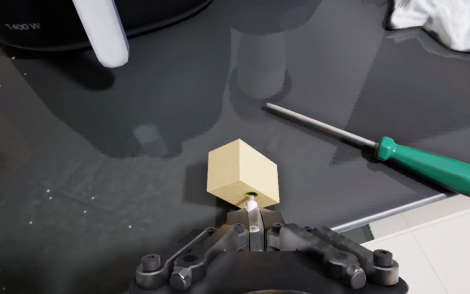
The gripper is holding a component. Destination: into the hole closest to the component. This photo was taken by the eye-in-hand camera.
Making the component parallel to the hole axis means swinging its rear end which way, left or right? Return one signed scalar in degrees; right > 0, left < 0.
-1
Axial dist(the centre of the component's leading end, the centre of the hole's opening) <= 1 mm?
Yes
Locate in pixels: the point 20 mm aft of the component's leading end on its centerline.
(252, 224)
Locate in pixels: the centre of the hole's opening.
(251, 194)
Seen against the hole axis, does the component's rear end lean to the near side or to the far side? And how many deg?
Near side, 3°
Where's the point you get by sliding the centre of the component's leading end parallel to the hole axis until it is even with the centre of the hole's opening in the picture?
(251, 195)
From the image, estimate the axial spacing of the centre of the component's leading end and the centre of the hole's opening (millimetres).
0.6 mm
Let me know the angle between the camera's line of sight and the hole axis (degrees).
65°
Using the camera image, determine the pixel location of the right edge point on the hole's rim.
(257, 194)
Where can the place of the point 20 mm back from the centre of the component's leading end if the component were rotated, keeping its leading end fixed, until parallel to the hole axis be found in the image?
(251, 224)
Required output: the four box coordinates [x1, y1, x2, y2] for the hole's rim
[245, 192, 257, 197]
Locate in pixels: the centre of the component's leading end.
(251, 196)
